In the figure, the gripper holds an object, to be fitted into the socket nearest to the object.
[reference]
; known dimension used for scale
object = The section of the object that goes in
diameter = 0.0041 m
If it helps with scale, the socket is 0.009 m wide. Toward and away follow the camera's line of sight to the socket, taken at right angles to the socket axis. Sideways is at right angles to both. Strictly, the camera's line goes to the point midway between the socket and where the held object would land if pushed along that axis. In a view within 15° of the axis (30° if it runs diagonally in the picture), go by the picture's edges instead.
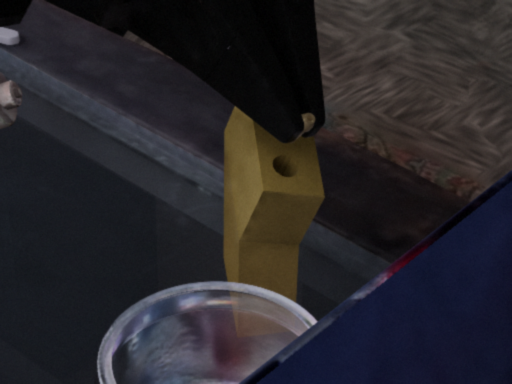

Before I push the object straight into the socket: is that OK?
No. Tilt the object's tail end 12 deg to the left and 10 deg away from the viewer, pivoting on its leading end. Shift the object 0.31 cm to the right and 0.41 cm away from the viewer. Then guide it straight in.
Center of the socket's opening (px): [285, 166]
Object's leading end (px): [288, 138]
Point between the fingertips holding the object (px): [305, 135]
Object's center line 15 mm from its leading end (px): [309, 118]
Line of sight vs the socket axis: 42 deg
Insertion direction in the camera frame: [-0.28, 0.59, 0.76]

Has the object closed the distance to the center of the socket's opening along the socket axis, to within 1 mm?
No
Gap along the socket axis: 1.72 cm
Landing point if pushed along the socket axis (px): [273, 170]
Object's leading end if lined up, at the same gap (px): [301, 134]
